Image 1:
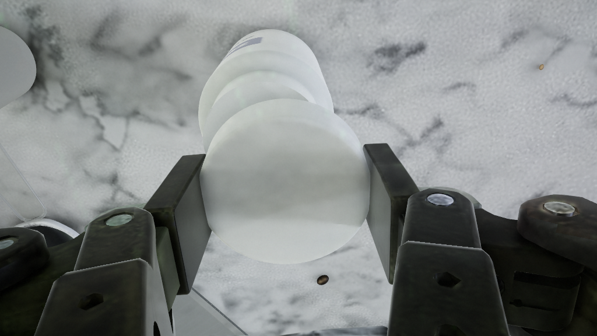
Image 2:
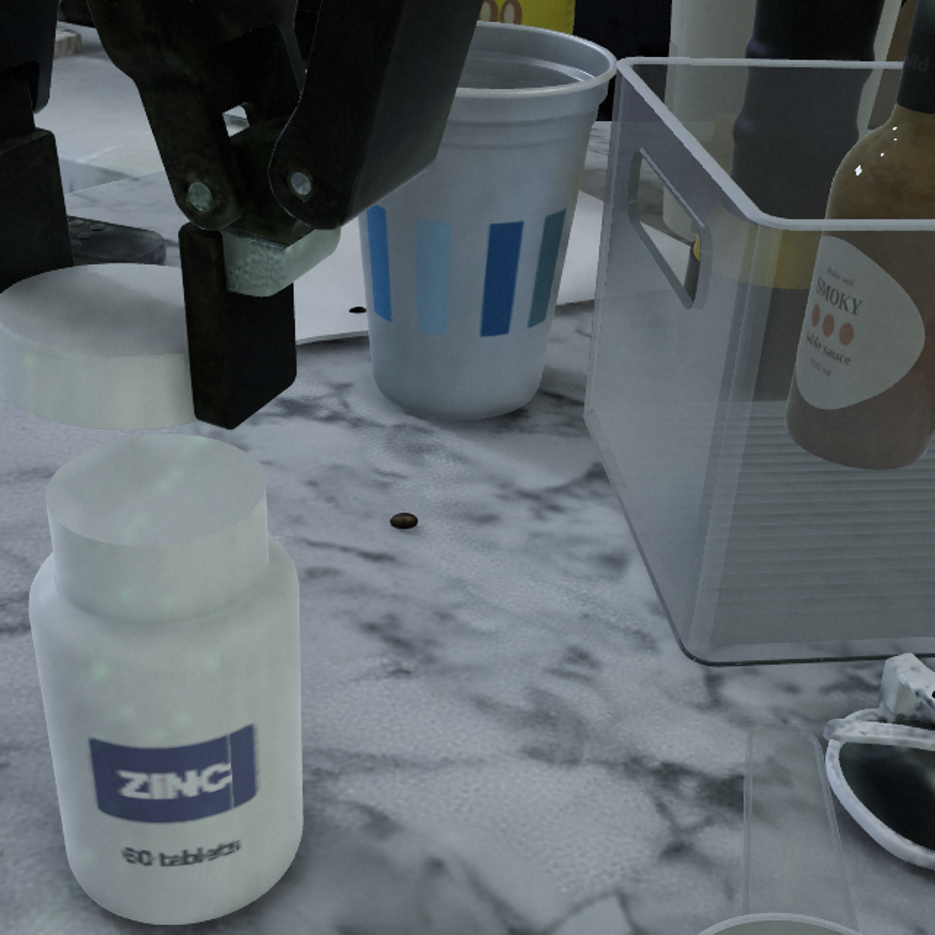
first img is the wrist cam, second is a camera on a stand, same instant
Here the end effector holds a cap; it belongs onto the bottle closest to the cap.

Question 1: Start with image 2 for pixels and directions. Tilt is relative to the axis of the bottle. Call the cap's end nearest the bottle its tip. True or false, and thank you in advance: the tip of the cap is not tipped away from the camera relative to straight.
True
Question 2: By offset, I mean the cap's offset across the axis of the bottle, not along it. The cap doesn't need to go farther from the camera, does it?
No, it doesn't.
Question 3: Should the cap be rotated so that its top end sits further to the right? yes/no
no
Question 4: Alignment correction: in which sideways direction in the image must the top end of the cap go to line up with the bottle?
Left
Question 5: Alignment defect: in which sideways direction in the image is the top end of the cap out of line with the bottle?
Right
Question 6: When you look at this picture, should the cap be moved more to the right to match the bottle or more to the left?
right
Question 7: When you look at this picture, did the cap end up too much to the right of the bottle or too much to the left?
left
